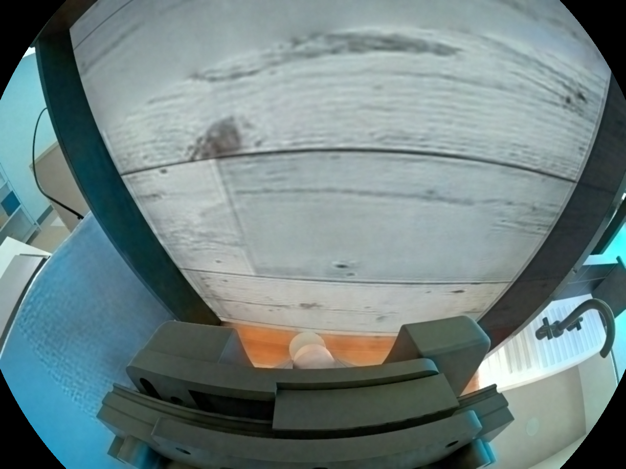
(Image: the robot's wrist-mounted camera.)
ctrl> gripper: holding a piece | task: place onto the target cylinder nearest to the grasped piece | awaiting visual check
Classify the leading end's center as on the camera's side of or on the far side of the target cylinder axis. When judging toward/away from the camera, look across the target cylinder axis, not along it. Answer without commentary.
Camera's side
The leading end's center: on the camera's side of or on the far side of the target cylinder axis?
Camera's side
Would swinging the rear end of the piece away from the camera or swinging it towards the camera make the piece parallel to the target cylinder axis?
Away
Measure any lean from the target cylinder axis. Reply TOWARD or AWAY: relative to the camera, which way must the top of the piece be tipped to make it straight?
AWAY
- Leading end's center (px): (313, 362)
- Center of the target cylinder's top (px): (307, 348)
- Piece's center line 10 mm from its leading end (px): (313, 365)
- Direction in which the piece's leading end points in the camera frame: [-0.04, 0.31, 0.95]
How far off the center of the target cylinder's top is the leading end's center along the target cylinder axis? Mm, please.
Can't tell exactly from this far: probably 0 to 19 mm. A closer look would settle it.
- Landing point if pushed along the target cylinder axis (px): (314, 365)
